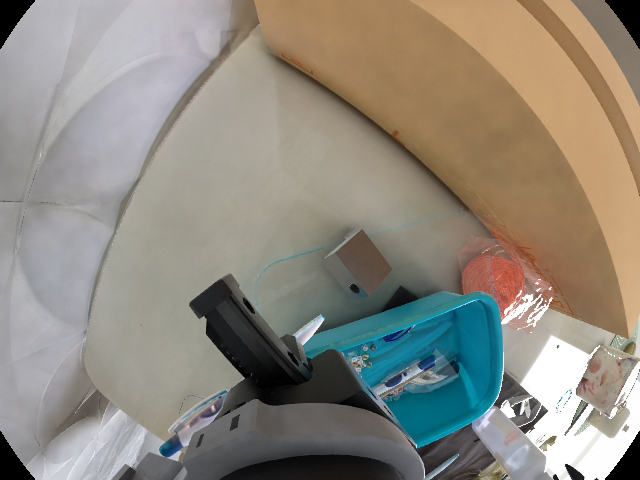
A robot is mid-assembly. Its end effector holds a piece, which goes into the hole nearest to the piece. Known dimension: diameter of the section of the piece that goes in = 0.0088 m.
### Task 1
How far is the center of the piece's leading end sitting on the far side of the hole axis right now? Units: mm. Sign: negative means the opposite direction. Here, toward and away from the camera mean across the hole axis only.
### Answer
-3.3
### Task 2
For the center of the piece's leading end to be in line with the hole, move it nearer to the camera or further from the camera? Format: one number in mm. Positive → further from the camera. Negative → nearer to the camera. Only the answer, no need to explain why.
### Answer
3.3
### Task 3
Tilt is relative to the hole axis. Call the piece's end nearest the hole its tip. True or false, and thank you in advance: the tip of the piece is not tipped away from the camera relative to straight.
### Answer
True
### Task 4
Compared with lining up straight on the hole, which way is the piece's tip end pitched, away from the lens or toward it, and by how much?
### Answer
Toward the lens, 2°
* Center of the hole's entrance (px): [354, 288]
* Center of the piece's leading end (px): [323, 316]
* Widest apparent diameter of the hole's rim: 14 px
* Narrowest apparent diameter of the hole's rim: 7 px
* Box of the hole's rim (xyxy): [348, 282, 359, 293]
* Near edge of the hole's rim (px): [356, 285]
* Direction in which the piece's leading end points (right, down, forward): [0.68, -0.54, 0.50]
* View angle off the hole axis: 60°
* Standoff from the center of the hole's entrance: 33.5 mm
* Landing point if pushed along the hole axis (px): [354, 285]
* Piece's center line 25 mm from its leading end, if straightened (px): [296, 341]
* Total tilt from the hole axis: 2°
